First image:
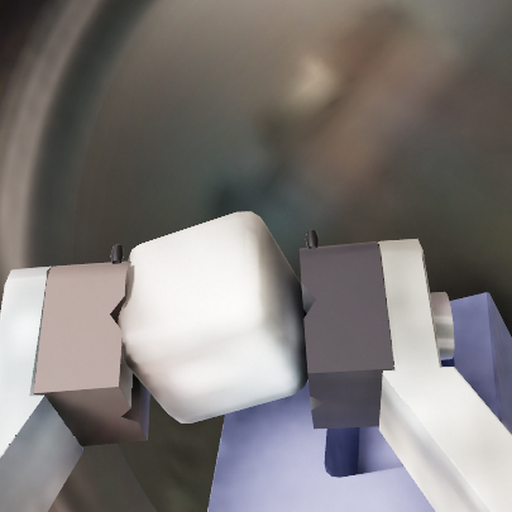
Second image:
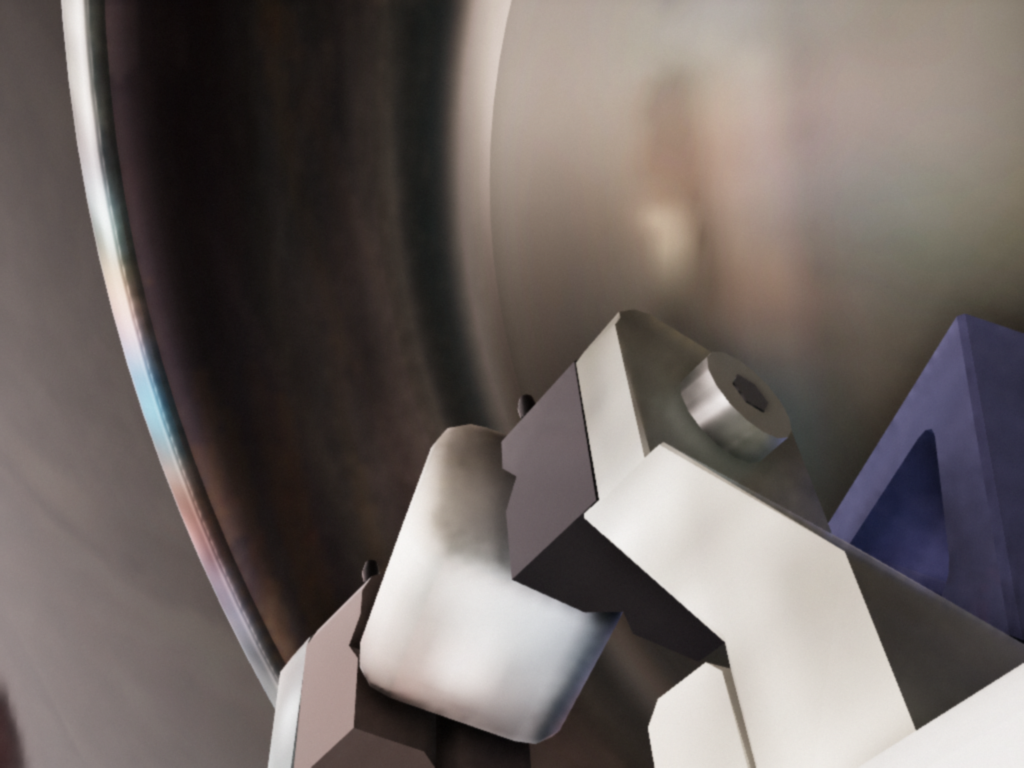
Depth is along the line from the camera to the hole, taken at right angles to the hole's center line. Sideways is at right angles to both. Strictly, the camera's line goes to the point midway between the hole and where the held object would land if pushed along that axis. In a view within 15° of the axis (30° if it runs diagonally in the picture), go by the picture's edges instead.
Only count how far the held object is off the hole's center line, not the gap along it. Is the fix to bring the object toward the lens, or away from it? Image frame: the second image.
Toward the lens, 5 mm.
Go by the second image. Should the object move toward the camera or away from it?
toward
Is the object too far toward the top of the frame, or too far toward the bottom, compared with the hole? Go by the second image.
Too far toward the bottom
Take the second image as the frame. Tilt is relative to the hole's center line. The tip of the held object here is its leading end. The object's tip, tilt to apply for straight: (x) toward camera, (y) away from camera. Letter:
x
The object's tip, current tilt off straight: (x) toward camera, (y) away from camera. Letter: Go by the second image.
y
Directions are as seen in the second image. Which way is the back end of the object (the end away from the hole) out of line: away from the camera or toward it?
Toward it
